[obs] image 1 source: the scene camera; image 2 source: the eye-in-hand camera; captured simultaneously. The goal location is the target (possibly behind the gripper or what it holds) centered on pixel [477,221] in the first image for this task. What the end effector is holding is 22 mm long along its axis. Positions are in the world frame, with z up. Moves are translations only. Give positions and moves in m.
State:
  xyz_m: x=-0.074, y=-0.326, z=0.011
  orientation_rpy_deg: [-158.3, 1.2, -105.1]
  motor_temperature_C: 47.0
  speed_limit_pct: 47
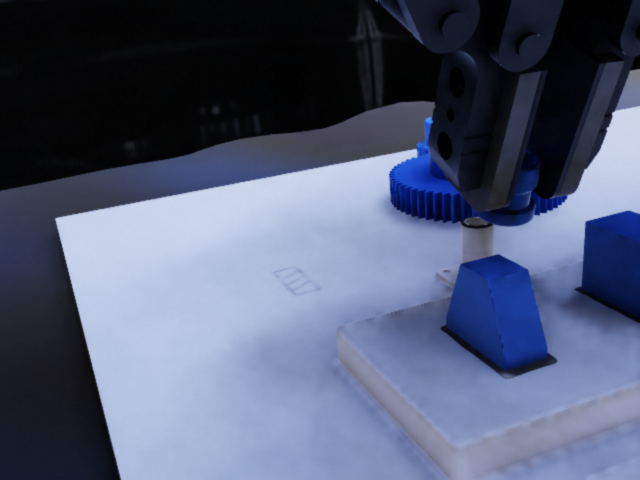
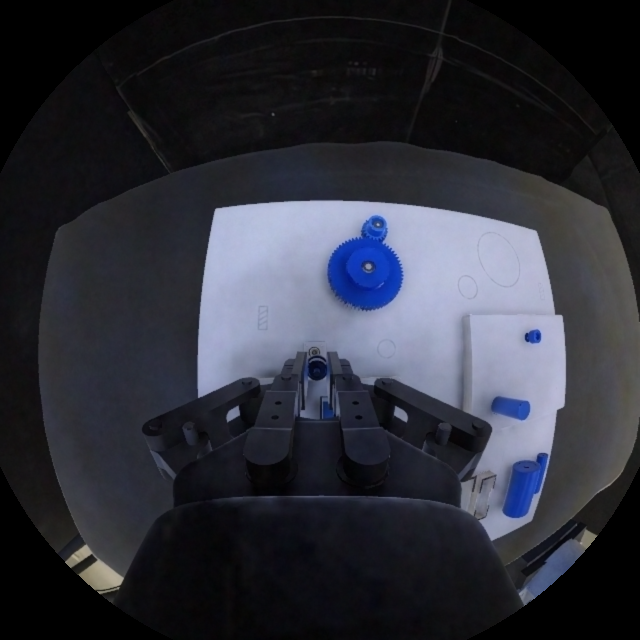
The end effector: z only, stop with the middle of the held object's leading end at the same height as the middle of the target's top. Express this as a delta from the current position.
x=0.000, y=0.000, z=-0.004
